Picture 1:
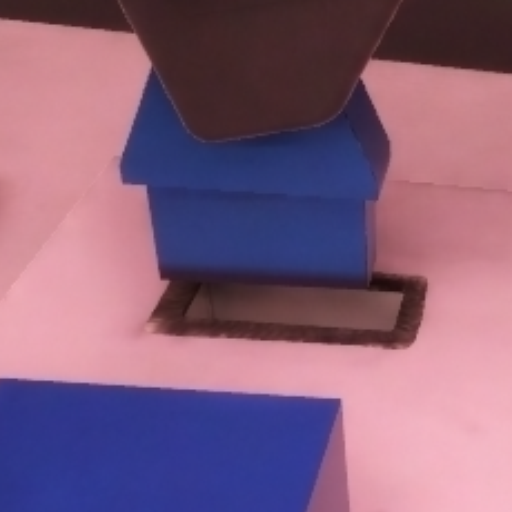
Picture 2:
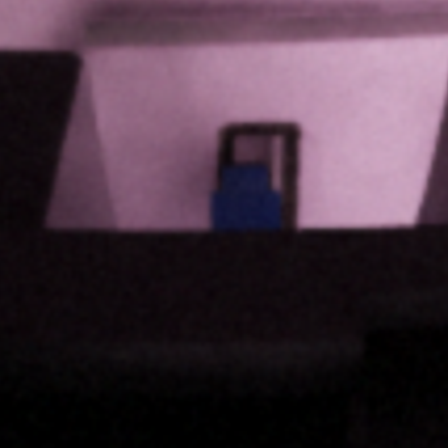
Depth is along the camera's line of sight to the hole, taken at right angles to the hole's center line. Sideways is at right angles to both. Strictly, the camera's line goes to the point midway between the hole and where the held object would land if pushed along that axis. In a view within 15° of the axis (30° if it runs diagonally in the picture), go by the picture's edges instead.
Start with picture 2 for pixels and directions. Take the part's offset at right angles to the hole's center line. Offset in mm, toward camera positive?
-2 mm
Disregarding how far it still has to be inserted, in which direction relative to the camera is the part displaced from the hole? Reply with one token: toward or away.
away
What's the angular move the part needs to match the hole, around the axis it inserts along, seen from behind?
3 degrees clockwise
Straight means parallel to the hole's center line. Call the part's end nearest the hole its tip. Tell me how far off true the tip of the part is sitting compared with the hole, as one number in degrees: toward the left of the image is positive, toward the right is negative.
-5°
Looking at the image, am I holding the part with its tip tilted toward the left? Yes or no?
No
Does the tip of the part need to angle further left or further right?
Further left
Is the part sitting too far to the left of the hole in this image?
Yes
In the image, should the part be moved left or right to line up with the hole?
Right
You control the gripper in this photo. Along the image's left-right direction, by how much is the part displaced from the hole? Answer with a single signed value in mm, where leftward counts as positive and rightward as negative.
+2 mm
